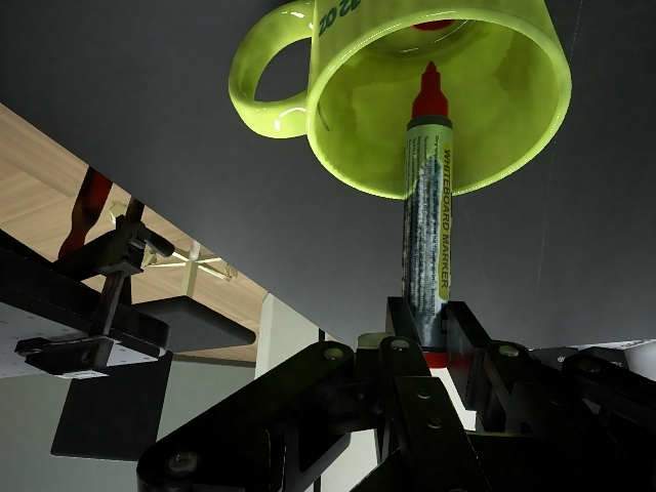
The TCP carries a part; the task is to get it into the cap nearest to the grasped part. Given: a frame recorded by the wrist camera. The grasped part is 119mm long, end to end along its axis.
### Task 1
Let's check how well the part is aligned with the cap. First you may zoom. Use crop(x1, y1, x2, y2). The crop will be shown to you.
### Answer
crop(330, 0, 520, 190)
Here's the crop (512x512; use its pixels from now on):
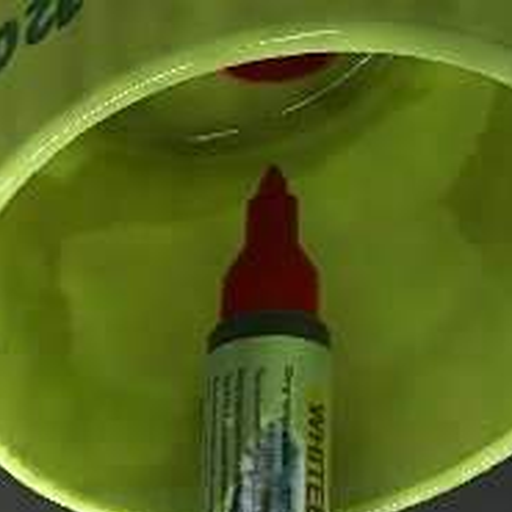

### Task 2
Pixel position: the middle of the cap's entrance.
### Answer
(275,57)

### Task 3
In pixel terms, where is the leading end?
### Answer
(273,165)

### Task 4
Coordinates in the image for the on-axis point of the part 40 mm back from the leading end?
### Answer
(266,423)

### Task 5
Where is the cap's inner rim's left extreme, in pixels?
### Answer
(221,62)

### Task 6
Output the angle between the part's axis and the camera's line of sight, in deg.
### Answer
59°

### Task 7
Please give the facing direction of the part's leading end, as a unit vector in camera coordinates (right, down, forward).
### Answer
[0.06, -0.99, 0.14]

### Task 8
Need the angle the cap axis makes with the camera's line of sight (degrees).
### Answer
66°

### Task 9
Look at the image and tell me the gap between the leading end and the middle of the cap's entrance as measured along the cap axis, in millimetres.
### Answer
14 mm

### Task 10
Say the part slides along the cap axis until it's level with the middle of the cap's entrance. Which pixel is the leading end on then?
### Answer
(275,72)

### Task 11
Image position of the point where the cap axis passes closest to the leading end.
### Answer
(272,153)

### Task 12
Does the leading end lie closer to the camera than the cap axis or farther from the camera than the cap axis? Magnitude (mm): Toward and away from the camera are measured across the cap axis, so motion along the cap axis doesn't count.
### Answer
Farther, 5 mm

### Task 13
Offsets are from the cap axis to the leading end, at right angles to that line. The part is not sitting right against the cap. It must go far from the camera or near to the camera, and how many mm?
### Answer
Near to the camera, by 5 mm.

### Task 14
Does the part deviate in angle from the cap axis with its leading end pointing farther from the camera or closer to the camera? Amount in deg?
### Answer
Farther, 11°

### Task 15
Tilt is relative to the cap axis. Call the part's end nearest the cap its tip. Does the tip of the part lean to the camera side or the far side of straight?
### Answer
It leans to the far side, by 11°.
